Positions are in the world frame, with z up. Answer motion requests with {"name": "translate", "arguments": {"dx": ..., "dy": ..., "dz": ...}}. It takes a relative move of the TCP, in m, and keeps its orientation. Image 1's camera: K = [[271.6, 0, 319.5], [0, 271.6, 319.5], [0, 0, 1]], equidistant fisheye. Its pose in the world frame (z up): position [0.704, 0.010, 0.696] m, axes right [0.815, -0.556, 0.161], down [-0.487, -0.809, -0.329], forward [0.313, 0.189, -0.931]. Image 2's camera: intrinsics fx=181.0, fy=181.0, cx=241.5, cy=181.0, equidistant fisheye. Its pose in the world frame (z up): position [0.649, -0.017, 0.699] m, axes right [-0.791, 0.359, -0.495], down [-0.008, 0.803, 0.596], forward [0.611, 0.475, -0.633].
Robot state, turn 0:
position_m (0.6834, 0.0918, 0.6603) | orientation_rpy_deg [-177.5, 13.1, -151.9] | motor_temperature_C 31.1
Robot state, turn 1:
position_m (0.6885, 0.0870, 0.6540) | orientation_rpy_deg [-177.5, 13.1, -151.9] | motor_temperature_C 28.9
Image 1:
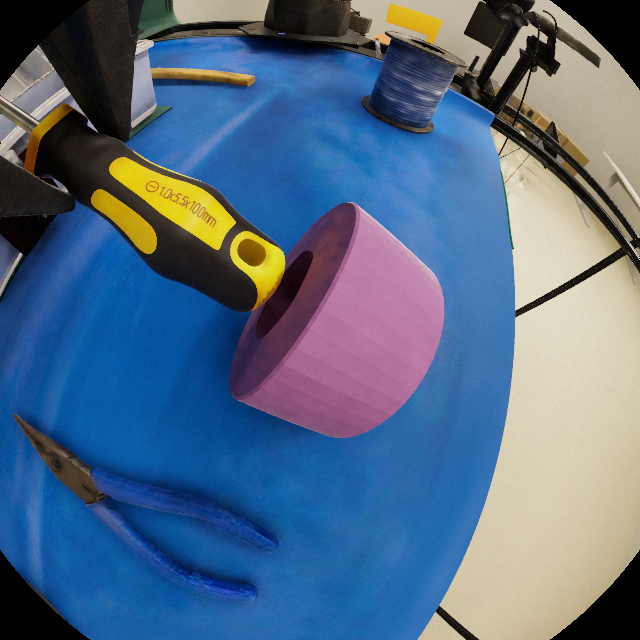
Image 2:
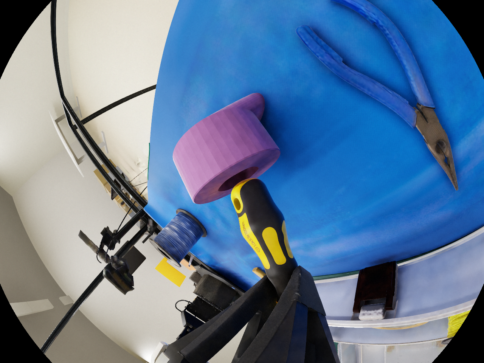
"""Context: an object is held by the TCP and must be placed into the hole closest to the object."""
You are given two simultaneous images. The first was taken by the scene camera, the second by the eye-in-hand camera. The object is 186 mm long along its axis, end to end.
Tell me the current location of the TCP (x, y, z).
(0.6885, 0.0870, 0.6540)
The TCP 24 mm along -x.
{"name": "translate", "arguments": {"dx": -0.0240, "dy": 0.0000, "dz": 0.0000}}
